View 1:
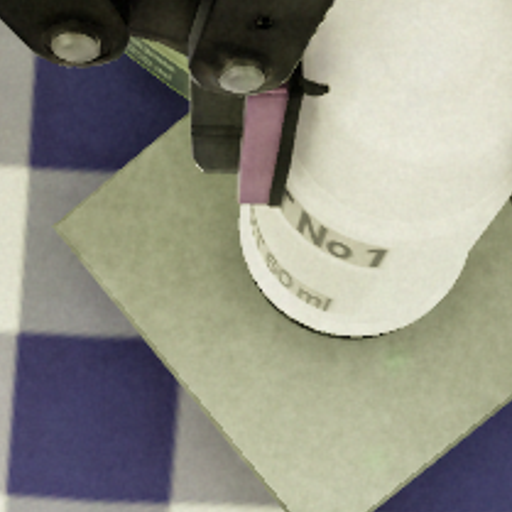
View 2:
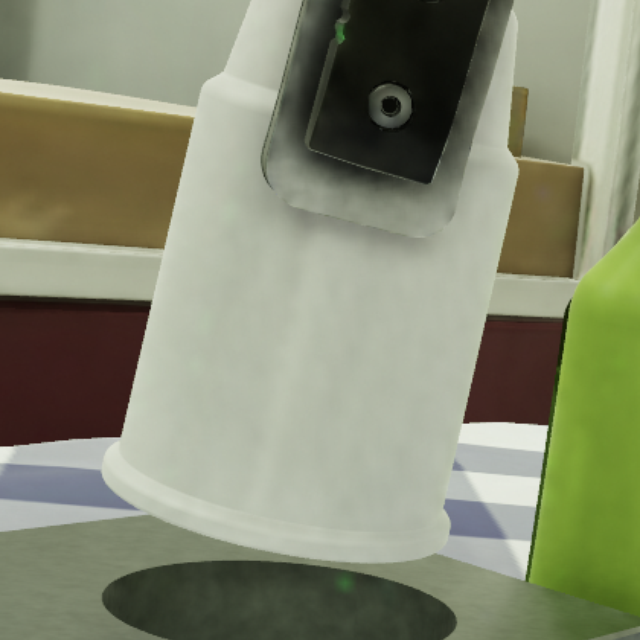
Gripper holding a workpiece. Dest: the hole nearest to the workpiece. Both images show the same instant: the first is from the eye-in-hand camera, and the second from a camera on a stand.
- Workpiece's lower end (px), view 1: (353, 225)
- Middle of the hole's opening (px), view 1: (351, 230)
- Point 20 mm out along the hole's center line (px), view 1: (361, 207)
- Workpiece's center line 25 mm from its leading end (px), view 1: (375, 176)
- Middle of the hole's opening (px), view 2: (284, 605)
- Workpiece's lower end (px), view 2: (278, 504)
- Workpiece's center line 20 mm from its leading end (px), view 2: (312, 357)
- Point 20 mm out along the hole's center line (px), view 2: (299, 457)
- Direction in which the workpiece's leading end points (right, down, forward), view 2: [-0.27, 0.95, 0.19]
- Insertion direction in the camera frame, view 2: [-0.14, 0.97, 0.18]
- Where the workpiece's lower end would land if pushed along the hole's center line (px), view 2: (269, 603)
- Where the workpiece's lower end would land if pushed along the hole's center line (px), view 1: (347, 239)
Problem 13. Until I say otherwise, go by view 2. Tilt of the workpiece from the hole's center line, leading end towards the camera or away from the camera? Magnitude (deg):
2.6° away
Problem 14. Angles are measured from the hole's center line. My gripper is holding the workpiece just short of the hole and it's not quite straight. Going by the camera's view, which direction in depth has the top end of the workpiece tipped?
Toward the camera
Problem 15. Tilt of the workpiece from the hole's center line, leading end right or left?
Left
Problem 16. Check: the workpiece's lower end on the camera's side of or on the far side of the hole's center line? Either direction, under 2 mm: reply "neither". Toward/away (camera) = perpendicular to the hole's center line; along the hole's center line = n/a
neither
